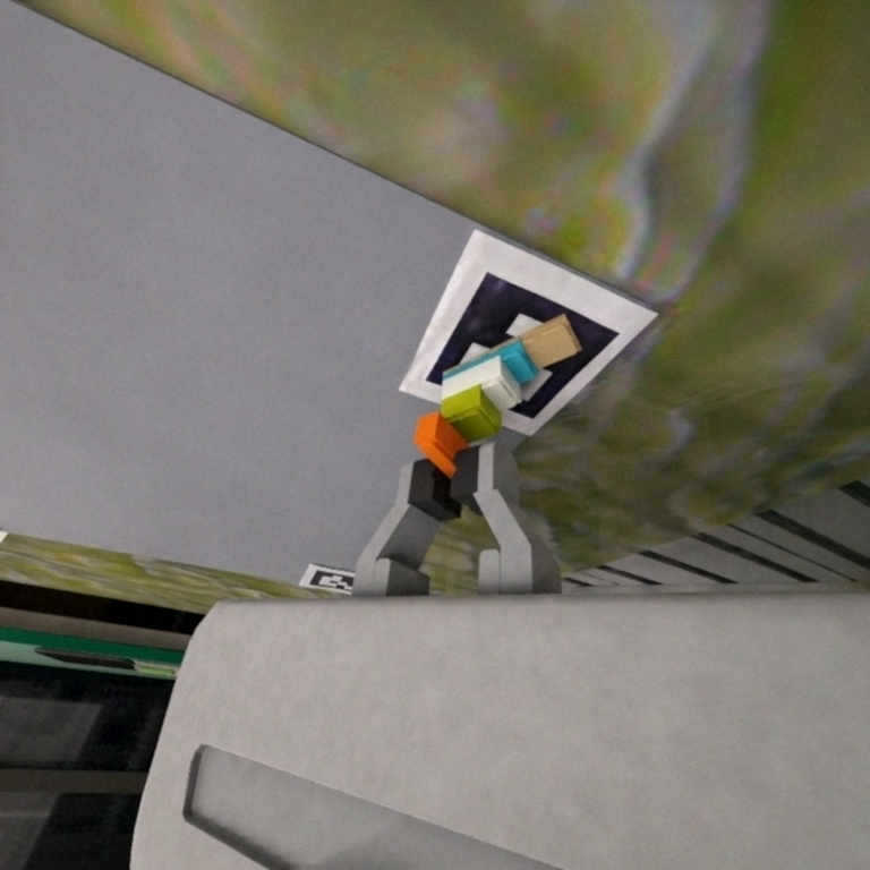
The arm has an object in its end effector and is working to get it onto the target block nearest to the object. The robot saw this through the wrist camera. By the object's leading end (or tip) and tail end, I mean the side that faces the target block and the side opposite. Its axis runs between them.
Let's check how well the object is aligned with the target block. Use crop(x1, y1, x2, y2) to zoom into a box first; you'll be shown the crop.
crop(390, 390, 510, 510)
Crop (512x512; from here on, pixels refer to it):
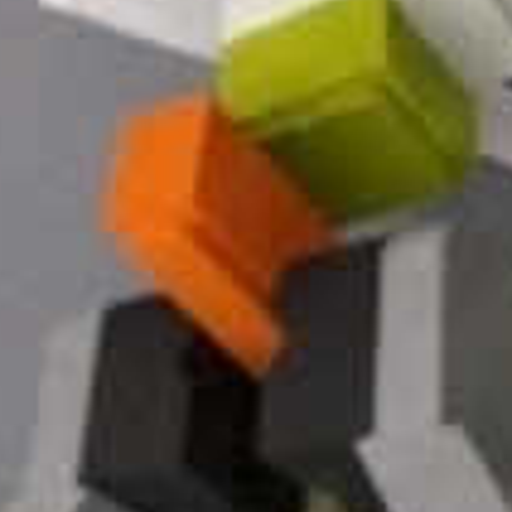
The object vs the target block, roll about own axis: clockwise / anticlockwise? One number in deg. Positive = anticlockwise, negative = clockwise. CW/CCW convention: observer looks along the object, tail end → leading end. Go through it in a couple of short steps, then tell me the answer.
Across its leading end, its midline runs from (236, 234) to (319, 213)
Matched to the target block, that would run from (237, 234) to (318, 212)
So it's rolled about 2° clockwise
So: -2
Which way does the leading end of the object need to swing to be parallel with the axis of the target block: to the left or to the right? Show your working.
Leading end at (277, 223)
10 mm back along its center line: (261, 329)
If it were straight, that would be at (273, 328)
The difference has a component of 11.3 px to the left
At about 13.1 px/mm, that's 11.3 / 13.1 = 0.9 mm
Its tail end leans asin(0.9 / 10) = 5° that way, so its leading end points to the right
So: Left
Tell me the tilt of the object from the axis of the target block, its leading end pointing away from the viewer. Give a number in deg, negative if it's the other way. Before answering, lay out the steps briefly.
If it were straight, the object would be seen about 53° from end-on
It's seen about 55° from end-on
Its tail end leans 55 - 53 = 2° away from the viewer, so its leading end points toward the viewer
So: -2
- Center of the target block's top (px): (349, 170)
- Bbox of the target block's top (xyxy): [230, 92, 467, 239]
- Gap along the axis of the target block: 4.5 mm
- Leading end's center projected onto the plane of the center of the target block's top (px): (279, 179)
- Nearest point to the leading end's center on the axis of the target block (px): (349, 214)
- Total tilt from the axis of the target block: 5°
